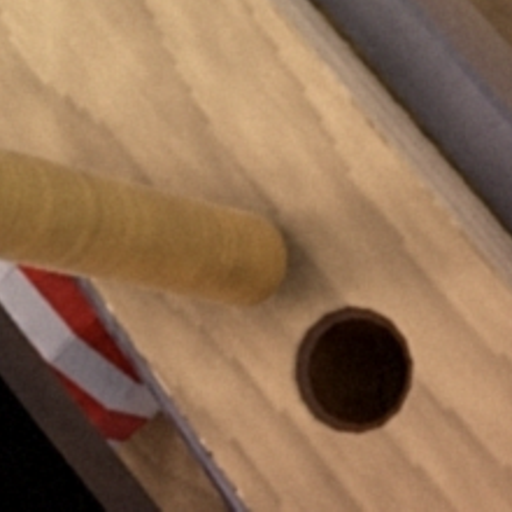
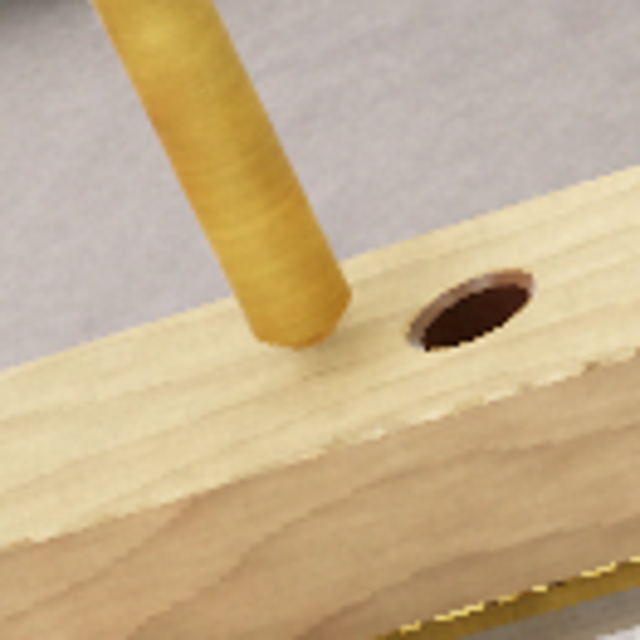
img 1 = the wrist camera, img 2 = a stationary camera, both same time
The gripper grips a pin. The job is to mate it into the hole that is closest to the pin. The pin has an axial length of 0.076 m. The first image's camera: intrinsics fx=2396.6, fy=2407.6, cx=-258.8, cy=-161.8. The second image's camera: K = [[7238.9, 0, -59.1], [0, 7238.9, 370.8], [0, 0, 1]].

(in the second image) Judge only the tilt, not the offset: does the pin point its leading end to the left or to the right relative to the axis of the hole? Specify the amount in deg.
Left, 1°

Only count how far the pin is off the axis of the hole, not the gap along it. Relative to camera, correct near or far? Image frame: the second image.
Near

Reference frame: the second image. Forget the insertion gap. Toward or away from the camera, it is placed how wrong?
Too far away from the camera

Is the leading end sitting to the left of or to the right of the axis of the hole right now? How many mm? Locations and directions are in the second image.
Left, 8.4 mm

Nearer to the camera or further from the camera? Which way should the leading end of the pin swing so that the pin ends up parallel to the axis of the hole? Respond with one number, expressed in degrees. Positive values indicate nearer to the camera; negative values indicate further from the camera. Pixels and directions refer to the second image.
+3

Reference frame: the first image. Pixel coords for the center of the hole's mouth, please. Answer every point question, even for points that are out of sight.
(351, 369)

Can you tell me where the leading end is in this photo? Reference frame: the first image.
(252, 262)

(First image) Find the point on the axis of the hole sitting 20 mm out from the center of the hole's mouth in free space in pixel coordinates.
(204, 322)

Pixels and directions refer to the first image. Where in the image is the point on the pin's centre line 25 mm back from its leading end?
(51, 215)

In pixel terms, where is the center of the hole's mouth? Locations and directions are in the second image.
(470, 307)

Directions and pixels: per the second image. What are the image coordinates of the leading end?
(311, 332)

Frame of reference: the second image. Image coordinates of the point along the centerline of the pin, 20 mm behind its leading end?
(169, 36)

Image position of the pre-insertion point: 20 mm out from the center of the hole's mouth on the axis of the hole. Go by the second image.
(320, 5)

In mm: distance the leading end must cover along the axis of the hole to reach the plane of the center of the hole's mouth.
1.7 mm

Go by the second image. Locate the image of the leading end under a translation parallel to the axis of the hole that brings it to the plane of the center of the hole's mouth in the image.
(324, 358)

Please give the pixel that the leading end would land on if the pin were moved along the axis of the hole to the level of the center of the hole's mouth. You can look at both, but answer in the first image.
(264, 266)
